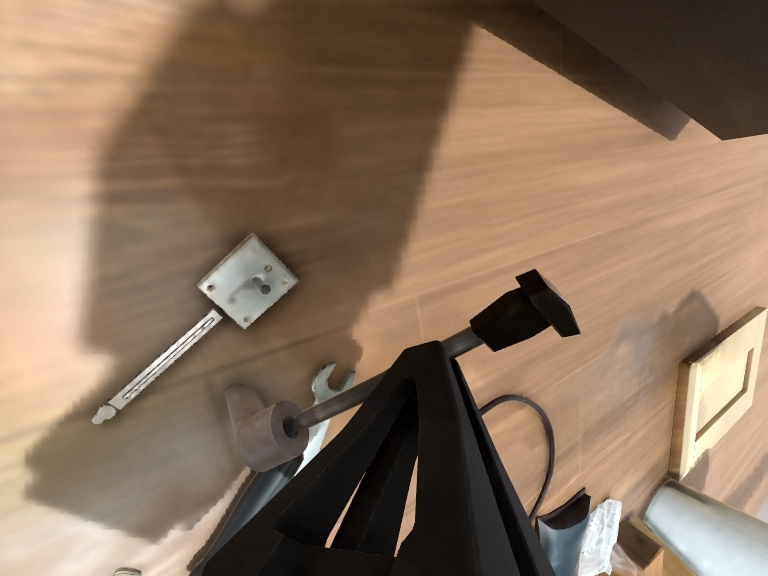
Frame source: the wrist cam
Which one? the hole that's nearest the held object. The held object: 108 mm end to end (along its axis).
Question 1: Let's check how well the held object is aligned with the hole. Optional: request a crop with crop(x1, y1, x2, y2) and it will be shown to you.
crop(260, 370, 360, 470)
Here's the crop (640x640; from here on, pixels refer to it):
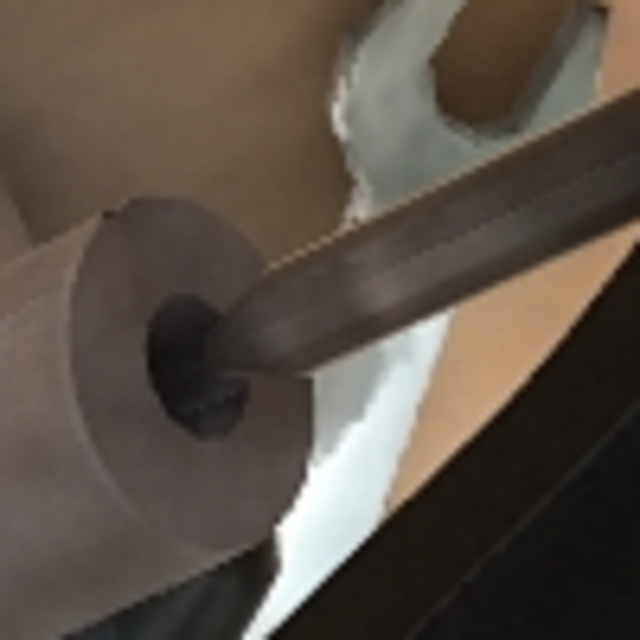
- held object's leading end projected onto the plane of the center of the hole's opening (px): [197, 365]
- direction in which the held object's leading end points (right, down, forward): [-0.80, 0.49, 0.33]

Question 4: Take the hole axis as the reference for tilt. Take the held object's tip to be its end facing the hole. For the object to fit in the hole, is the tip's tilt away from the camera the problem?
Yes

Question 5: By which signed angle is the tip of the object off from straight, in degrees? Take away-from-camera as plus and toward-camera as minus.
+3.8°
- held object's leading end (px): [222, 353]
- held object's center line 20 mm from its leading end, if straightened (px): [478, 226]
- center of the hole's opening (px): [198, 366]

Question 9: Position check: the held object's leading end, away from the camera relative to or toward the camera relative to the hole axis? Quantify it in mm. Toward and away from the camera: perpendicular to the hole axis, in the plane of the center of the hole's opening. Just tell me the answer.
0.0 mm
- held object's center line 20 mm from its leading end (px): [466, 230]
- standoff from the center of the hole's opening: 2.0 mm
